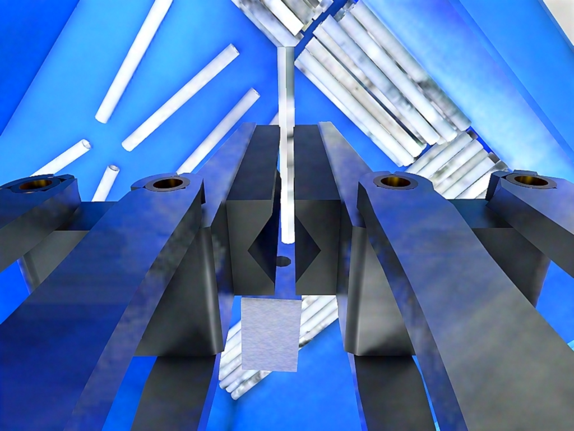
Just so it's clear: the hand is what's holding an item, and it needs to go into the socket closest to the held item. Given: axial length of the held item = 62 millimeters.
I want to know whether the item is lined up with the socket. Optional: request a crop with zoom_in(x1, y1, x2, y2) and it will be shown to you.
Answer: zoom_in(220, 170, 350, 300)
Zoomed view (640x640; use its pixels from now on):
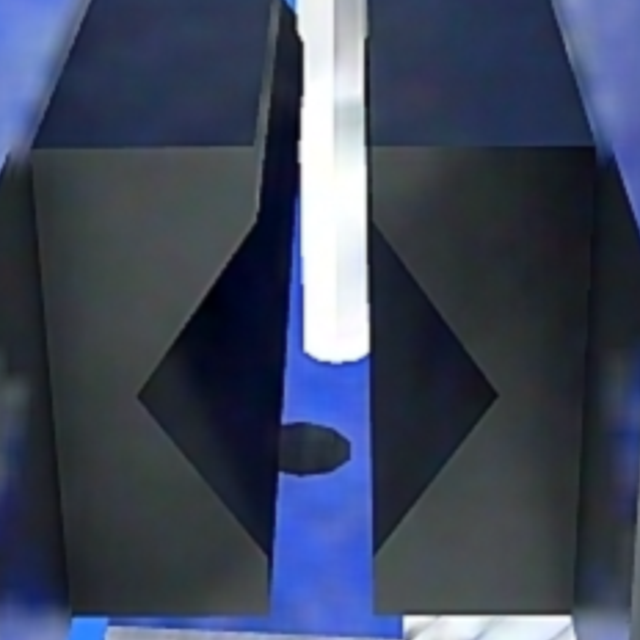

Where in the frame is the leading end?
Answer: (338, 345)

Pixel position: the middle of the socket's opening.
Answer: (301, 448)

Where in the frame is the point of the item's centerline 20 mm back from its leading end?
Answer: (333, 82)

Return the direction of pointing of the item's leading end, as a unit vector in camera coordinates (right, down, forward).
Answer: [0.02, 0.90, 0.43]

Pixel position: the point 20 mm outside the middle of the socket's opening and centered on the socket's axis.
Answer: (312, 196)

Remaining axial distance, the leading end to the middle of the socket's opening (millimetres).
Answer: 7.3 mm

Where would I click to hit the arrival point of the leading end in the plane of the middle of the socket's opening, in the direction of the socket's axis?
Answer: (333, 431)

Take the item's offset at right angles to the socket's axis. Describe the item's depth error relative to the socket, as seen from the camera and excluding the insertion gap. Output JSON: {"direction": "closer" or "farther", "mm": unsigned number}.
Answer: {"direction": "farther", "mm": 2.4}

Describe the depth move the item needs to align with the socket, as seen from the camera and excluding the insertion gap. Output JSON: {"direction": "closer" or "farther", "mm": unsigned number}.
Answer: {"direction": "closer", "mm": 2.4}

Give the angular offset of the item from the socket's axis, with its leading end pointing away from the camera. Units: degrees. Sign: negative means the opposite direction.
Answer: -1

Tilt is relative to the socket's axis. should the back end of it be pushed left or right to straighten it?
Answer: right

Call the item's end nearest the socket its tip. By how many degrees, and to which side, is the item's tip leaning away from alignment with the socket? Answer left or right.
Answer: 3 degrees, right
